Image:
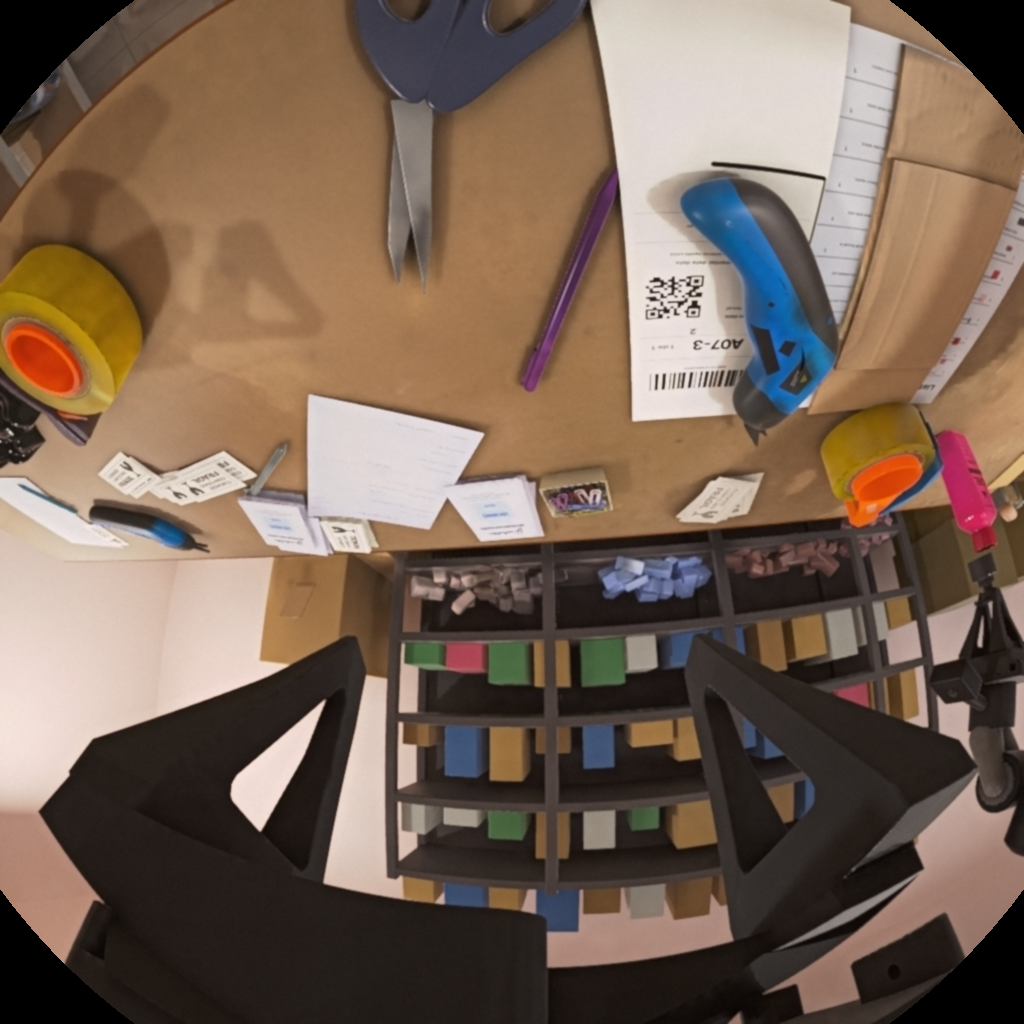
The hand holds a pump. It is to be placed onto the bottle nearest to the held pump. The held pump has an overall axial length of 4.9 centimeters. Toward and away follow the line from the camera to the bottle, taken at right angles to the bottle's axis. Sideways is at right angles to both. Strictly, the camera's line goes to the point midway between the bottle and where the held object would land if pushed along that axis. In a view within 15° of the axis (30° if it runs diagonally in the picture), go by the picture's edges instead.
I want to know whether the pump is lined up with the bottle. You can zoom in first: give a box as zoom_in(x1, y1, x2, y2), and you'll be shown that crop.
zoom_in(920, 510, 1020, 610)
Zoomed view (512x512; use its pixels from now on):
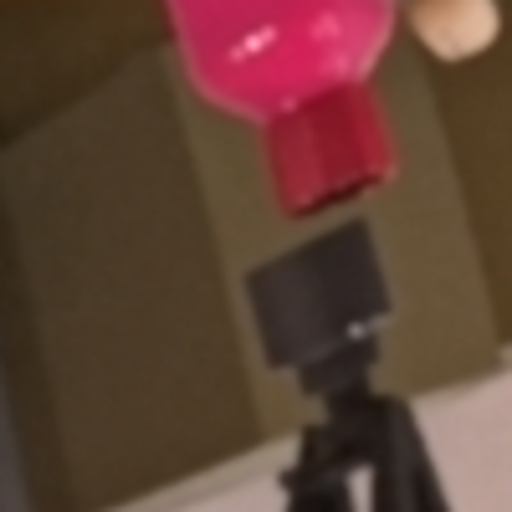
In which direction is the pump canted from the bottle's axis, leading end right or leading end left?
Left
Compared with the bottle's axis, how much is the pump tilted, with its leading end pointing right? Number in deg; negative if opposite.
-3
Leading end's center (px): (304, 247)
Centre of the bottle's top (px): (340, 194)
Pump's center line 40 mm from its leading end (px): (355, 425)
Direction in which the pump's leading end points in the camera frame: [-0.09, -0.90, 0.42]
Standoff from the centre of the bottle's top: 6 mm
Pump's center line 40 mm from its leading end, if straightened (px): (347, 428)
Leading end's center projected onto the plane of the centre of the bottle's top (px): (297, 222)
